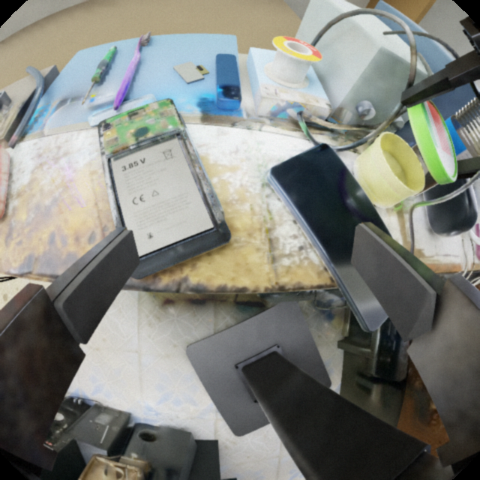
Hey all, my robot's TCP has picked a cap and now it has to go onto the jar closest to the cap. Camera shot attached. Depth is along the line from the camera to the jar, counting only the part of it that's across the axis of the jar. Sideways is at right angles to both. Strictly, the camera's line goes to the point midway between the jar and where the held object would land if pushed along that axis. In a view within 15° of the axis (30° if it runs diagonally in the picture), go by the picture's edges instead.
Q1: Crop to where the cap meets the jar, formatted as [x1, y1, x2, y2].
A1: [320, 70, 480, 230]
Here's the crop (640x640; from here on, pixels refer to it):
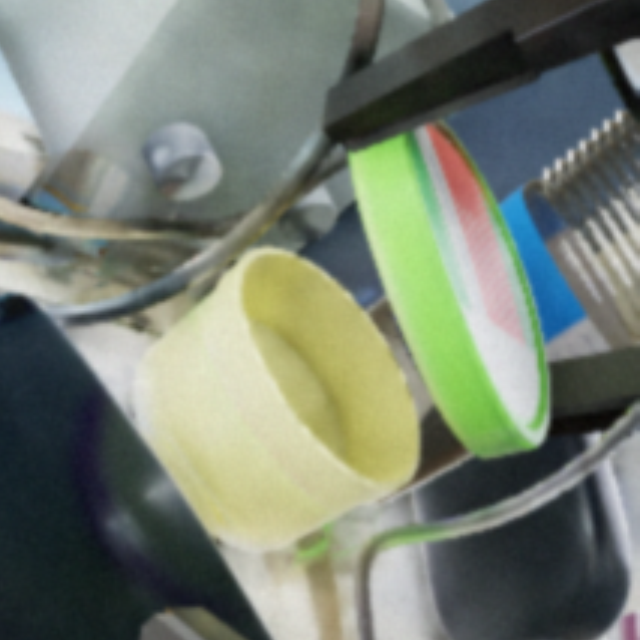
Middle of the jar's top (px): (336, 361)
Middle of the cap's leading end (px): (440, 281)
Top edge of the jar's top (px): (253, 248)
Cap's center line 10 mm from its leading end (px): (481, 268)
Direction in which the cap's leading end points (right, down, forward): [-0.32, 0.01, 0.95]
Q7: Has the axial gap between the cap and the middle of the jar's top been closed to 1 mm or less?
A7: No
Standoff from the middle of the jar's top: 39.7 mm
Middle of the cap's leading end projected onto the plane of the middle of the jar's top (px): (317, 372)
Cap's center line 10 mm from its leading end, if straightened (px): (474, 255)
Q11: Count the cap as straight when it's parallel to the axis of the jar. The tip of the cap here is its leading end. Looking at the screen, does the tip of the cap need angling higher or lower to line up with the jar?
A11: Lower
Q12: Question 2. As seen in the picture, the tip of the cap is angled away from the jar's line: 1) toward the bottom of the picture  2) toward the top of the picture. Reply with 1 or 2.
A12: 2
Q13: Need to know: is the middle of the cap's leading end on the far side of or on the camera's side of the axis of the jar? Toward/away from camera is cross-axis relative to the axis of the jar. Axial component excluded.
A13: Camera's side
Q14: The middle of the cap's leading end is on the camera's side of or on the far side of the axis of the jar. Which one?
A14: Camera's side
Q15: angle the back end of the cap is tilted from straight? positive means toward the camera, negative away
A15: -2°
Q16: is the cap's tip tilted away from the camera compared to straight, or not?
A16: no
